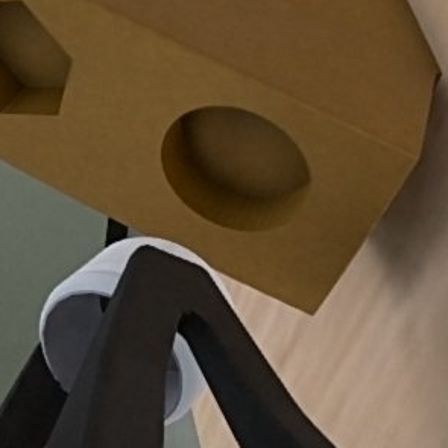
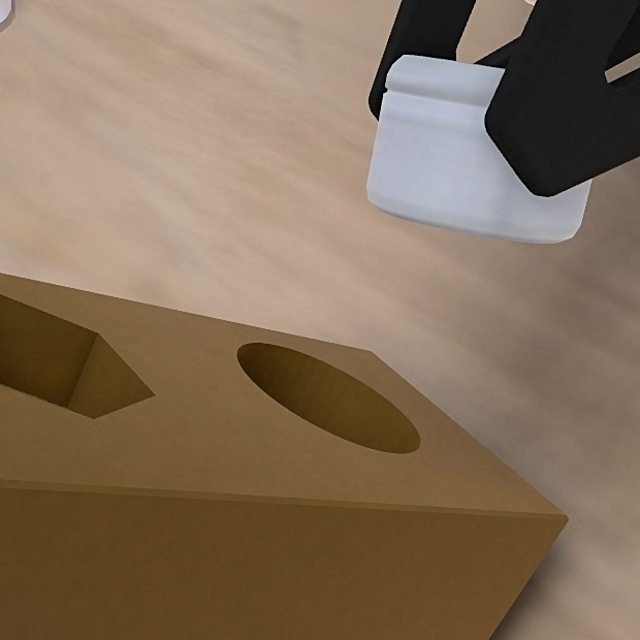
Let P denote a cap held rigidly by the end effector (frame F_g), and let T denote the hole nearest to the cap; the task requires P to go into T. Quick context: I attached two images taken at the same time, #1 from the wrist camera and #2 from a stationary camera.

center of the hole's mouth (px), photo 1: [234, 172]
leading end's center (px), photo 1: [164, 307]
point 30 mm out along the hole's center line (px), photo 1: [186, 262]
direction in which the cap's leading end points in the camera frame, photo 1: [0.42, -0.18, 0.89]
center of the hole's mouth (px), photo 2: [330, 396]
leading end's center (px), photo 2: [468, 223]
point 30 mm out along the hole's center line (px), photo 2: [415, 235]
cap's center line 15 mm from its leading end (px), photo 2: [491, 119]
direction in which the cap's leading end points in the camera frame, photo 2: [-0.16, 0.91, 0.38]
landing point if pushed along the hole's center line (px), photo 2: [359, 422]
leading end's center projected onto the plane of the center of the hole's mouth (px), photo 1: [222, 196]
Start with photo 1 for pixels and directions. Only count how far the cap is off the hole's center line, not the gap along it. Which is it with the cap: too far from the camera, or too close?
Too far from the camera, 8 mm.
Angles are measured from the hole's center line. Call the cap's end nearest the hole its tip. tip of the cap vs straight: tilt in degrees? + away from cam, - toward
+13°
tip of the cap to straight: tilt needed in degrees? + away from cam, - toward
-13°
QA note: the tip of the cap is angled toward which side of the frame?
Right
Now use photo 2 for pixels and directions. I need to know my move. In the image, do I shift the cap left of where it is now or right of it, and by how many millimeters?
Left of it, 6 mm
